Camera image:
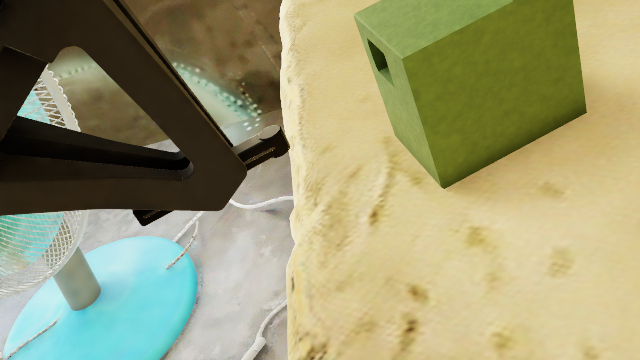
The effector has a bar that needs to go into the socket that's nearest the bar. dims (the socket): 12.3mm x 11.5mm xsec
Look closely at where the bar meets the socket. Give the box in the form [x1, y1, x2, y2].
[200, 0, 440, 240]
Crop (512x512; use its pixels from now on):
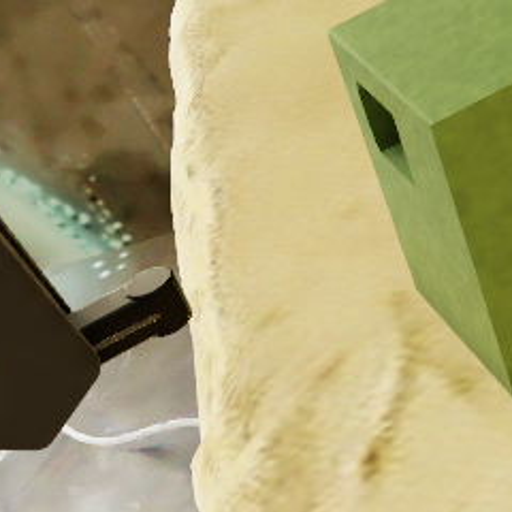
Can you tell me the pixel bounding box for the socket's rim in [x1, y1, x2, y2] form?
[353, 77, 416, 188]
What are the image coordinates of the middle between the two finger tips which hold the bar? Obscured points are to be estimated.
x=69, y=392
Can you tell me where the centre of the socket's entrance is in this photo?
x=384, y=132
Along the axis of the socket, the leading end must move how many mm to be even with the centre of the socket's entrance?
32.0 mm
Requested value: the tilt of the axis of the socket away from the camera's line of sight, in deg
77
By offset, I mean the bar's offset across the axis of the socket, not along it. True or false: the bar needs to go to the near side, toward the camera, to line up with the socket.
True
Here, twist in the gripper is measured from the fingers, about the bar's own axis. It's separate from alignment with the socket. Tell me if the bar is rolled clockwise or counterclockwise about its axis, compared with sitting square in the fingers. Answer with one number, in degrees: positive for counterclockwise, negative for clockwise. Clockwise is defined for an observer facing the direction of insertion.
0
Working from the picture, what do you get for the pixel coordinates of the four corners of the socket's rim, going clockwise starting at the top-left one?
x=353, y=77, x=392, y=114, x=416, y=188, x=378, y=150
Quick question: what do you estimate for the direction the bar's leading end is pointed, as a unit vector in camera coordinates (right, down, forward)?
[0.88, -0.48, 0.07]
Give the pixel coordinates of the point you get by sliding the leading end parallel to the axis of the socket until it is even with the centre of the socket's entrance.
x=396, y=176
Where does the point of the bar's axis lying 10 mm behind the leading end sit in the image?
x=114, y=323
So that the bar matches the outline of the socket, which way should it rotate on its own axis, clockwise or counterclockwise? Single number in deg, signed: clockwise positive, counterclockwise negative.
6
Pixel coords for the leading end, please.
x=182, y=287
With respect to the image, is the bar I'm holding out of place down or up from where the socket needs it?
down
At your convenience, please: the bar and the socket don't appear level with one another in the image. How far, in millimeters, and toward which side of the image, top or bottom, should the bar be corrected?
Toward the top, 5.7 mm
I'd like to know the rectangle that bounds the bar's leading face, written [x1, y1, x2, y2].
[167, 261, 198, 316]
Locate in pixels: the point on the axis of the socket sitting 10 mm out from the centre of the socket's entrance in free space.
x=316, y=168
